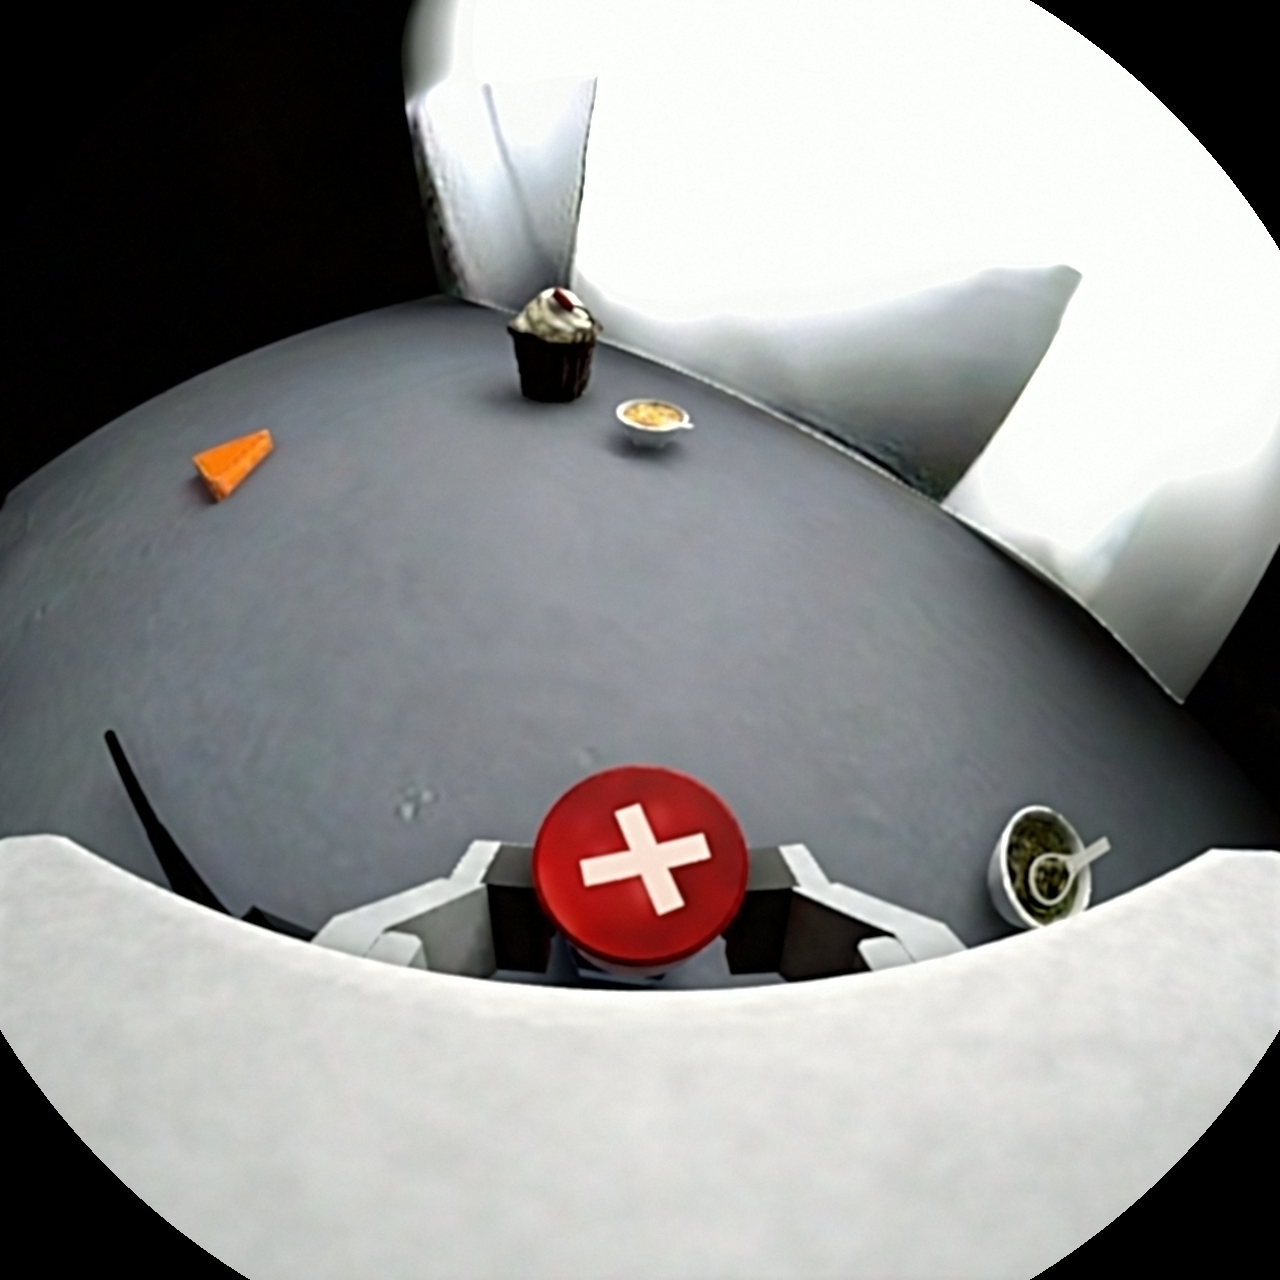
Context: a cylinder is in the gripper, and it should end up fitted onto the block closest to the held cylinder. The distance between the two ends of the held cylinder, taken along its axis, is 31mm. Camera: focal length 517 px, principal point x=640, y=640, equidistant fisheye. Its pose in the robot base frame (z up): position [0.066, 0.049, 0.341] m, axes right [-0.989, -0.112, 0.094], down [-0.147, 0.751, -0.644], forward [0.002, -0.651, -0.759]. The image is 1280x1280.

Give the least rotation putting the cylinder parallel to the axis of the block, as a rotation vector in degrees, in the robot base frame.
[0, -5, 0]
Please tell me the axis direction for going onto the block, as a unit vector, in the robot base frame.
[0.00, 0.00, -1.00]
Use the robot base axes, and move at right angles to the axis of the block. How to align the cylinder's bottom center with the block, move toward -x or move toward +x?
+x
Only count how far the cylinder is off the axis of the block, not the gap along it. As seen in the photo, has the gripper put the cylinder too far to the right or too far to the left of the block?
It has put it too far to the right.
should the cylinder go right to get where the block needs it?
no
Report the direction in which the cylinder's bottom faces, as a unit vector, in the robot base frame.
[-0.08, -0.01, -1.00]
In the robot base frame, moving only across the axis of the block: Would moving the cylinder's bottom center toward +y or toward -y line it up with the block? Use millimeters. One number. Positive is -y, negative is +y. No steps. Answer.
-0.3
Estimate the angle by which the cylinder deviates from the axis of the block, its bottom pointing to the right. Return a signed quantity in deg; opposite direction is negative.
5
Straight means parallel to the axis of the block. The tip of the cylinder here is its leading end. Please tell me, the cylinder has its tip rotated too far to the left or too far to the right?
Too far to the right.
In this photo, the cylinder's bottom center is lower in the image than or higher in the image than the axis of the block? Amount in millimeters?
higher, 0.2 mm
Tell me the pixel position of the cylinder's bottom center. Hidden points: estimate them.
x=638, y=901
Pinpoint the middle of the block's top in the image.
x=629, y=907
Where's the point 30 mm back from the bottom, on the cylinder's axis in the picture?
x=640, y=860
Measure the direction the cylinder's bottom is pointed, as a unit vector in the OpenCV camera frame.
[-0.02, 0.65, 0.76]
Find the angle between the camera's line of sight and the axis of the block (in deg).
11°
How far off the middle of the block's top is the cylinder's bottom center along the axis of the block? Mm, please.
Hard to tell when looking along the axis: probably 0 to 9 mm. A look from the side would help.
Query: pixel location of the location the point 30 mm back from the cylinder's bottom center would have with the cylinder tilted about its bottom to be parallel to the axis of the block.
x=657, y=860
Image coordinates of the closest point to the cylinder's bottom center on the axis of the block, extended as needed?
x=632, y=902
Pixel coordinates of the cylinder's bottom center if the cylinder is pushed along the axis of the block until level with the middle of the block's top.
x=635, y=906
